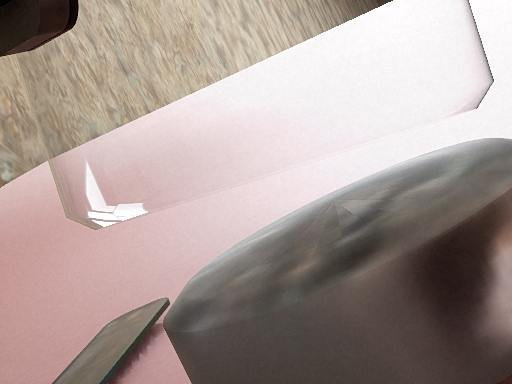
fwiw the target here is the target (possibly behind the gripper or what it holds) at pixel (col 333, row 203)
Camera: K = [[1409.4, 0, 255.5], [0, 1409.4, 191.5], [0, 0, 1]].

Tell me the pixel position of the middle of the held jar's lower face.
(285, 169)

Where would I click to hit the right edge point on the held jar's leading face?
(485, 105)

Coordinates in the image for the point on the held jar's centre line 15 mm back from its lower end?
(259, 85)

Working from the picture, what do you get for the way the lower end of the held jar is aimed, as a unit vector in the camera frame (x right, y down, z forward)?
[0.30, 0.95, 0.02]

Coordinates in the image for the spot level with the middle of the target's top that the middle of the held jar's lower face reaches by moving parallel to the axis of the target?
(305, 210)

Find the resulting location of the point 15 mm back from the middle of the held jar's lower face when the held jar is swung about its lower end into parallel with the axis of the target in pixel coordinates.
(247, 90)

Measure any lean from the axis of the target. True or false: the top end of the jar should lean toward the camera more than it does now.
True

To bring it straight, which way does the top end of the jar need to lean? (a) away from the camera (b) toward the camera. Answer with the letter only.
b

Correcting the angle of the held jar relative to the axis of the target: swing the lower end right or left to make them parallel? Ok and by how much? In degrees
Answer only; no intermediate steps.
8 degrees right

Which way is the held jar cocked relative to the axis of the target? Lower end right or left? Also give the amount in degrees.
8 degrees left

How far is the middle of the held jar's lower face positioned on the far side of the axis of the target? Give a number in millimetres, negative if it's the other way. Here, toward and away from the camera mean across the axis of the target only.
5.5

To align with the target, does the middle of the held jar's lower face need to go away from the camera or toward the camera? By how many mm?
5.5 mm toward
